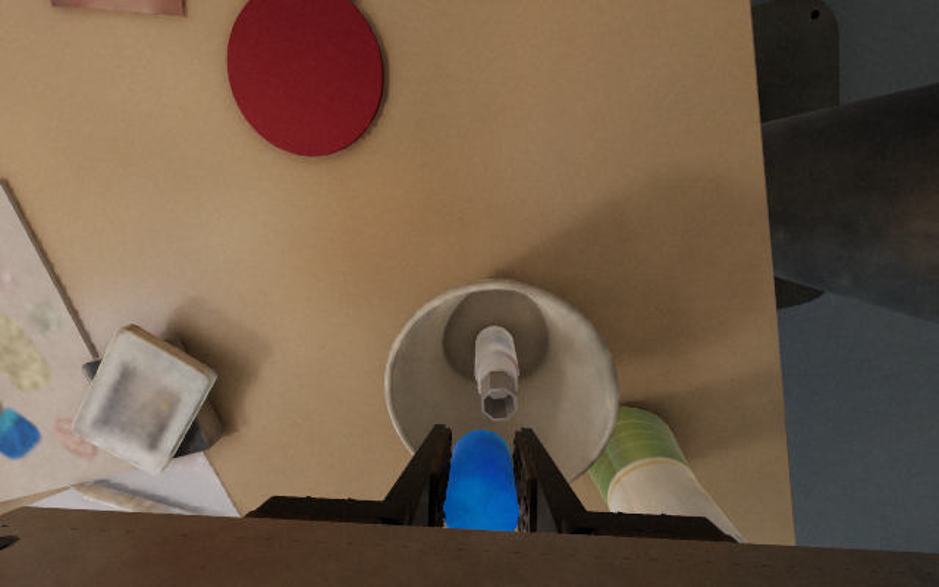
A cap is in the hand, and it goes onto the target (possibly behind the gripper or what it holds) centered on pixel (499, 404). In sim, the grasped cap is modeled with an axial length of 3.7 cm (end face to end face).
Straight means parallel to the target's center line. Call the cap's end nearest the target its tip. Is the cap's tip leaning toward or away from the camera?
It's leaning away from the camera.
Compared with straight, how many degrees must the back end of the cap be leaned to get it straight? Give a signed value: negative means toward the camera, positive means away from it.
+11.1°
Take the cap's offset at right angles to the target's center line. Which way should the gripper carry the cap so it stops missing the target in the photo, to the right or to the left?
It should carry it to the right.
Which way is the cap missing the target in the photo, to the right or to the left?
It's missing it to the left.
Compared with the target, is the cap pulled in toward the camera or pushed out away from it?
Pushed out
